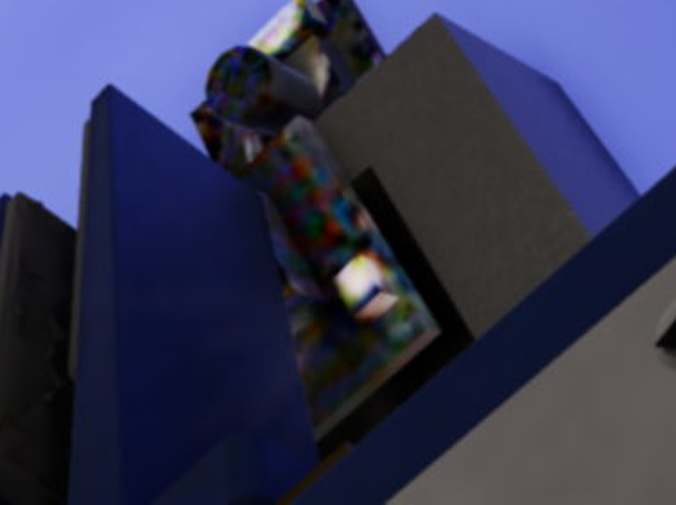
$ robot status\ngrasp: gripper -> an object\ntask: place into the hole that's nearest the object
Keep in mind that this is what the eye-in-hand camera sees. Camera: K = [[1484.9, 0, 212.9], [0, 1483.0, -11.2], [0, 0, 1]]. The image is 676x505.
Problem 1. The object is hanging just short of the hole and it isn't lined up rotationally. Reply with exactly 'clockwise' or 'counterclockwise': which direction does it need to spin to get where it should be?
clockwise

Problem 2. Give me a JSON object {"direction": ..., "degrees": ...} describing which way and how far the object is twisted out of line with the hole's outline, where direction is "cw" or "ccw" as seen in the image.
{"direction": "ccw", "degrees": 2}

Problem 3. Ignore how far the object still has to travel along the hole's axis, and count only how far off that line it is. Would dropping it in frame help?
Yes

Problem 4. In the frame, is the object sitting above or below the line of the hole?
Above

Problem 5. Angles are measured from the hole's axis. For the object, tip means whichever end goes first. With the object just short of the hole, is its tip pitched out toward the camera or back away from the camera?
Out toward the camera

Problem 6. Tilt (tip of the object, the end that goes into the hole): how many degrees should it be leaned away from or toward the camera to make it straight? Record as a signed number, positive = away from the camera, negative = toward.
2°

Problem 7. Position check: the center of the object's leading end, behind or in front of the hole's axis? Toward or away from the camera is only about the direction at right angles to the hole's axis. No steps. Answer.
behind

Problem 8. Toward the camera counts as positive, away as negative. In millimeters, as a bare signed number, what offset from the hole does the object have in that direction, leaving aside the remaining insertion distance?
-9.7

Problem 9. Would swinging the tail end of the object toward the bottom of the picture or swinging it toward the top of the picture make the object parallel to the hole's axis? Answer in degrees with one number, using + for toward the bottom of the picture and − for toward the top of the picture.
1

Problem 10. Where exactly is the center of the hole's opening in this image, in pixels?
(328, 376)

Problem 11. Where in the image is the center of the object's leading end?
(276, 308)

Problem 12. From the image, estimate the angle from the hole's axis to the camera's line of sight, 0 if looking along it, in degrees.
34

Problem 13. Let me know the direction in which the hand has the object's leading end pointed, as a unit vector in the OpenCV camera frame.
[0.63, 0.33, 0.70]

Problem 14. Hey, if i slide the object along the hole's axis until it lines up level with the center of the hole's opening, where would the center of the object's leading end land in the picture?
(282, 309)
